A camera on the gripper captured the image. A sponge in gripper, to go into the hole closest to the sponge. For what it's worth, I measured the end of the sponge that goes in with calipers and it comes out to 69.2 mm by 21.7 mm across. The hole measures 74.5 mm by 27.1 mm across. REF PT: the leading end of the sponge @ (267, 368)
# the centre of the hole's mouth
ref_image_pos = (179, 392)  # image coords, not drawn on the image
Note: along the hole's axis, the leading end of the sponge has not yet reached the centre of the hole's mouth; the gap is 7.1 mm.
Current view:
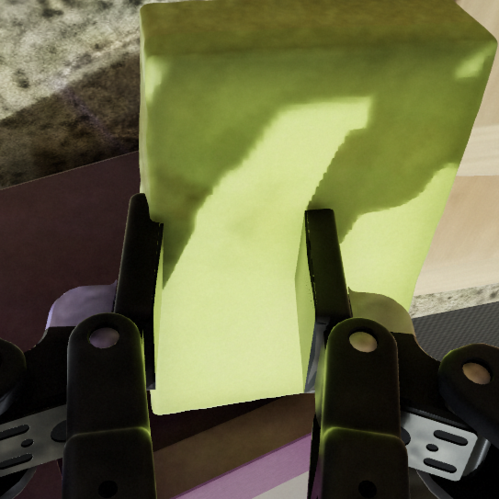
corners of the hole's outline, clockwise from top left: (38, 400), (272, 308), (312, 384), (65, 493)
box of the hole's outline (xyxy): [38, 308, 312, 493]
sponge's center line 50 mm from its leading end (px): (285, 250)
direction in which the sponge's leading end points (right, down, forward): [-0.09, 0.78, 0.62]
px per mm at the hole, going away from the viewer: 3.4
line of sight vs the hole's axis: 22°
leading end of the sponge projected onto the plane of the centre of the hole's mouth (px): (265, 378)
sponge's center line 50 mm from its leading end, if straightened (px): (290, 279)
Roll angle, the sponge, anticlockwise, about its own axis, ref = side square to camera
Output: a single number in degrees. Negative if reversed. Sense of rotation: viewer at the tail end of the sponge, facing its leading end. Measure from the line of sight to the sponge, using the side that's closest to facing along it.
22
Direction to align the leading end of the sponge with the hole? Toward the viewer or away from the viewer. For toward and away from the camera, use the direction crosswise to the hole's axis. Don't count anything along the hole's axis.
toward
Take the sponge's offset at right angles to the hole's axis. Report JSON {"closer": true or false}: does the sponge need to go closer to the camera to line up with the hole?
{"closer": true}
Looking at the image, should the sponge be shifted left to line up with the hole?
Yes
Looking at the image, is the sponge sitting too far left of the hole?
No
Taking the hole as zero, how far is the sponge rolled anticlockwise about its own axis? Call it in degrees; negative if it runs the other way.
-13
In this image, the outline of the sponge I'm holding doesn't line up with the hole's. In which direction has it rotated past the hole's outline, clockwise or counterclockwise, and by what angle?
Clockwise, 13°.
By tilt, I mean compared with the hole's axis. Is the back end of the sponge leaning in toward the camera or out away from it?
away
